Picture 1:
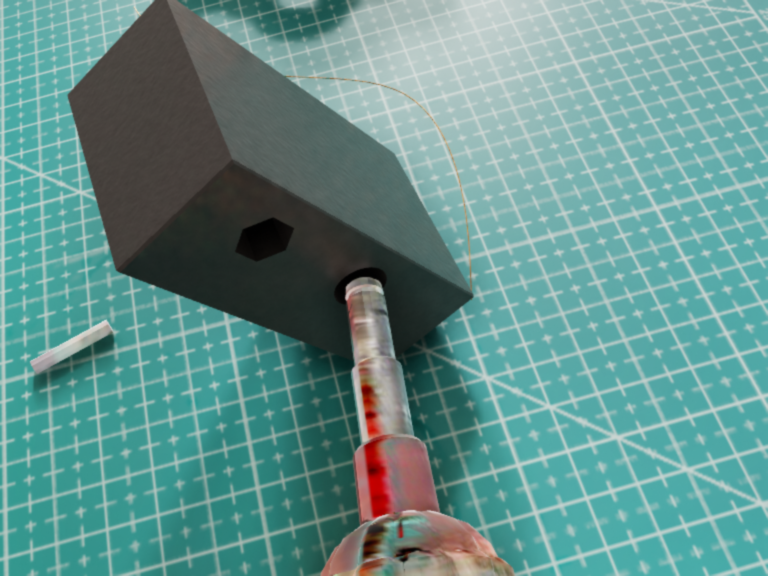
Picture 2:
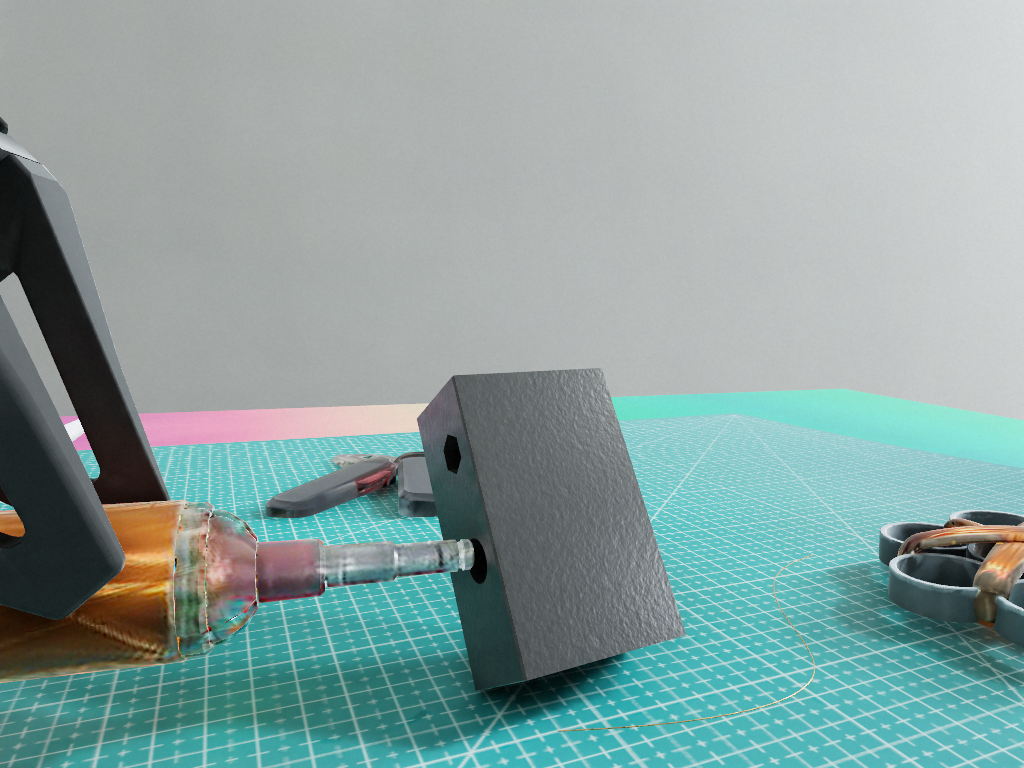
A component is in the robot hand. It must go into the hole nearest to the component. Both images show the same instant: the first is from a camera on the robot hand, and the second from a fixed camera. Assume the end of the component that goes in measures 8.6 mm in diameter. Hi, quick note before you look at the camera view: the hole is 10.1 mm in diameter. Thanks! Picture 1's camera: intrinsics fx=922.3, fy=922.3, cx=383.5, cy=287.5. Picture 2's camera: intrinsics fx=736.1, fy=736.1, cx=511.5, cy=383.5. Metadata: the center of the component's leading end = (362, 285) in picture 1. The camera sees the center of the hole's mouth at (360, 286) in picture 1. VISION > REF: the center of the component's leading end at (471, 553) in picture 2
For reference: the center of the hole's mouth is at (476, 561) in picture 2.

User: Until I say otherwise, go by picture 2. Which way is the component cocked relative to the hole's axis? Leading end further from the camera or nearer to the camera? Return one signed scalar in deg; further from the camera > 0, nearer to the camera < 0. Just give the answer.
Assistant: -12
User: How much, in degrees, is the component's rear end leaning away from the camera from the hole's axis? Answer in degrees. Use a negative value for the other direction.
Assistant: 12
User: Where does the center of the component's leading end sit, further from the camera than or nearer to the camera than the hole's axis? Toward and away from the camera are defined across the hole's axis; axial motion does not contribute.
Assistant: Nearer
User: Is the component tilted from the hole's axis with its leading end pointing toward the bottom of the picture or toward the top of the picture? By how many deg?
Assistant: 5° down
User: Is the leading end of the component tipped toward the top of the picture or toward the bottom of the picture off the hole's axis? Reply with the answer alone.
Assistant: Down
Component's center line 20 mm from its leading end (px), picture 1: (378, 383)
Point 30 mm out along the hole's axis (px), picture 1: (425, 424)
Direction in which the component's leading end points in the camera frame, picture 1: [-0.14, -0.81, 0.57]
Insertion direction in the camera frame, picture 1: [-0.37, -0.74, 0.56]
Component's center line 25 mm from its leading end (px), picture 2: (357, 563)
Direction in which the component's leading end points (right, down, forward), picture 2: [0.96, -0.02, 0.27]
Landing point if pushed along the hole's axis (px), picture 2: (477, 553)
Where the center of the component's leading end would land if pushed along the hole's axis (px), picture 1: (360, 280)
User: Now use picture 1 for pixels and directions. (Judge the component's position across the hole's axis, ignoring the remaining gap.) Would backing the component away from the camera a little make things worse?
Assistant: No
